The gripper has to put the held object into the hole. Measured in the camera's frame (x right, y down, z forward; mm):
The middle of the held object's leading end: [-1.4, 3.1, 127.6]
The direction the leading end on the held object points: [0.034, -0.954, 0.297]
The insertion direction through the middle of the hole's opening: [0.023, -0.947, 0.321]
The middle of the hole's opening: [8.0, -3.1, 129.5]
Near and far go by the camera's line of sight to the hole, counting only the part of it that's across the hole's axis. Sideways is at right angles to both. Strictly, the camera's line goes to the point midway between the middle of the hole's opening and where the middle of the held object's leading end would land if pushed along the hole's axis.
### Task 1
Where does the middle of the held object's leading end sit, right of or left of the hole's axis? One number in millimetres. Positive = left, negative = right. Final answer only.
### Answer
9.3
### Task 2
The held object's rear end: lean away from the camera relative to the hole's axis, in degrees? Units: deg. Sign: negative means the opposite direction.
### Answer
1
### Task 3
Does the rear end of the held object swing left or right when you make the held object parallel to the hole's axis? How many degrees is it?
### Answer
Right, 1°
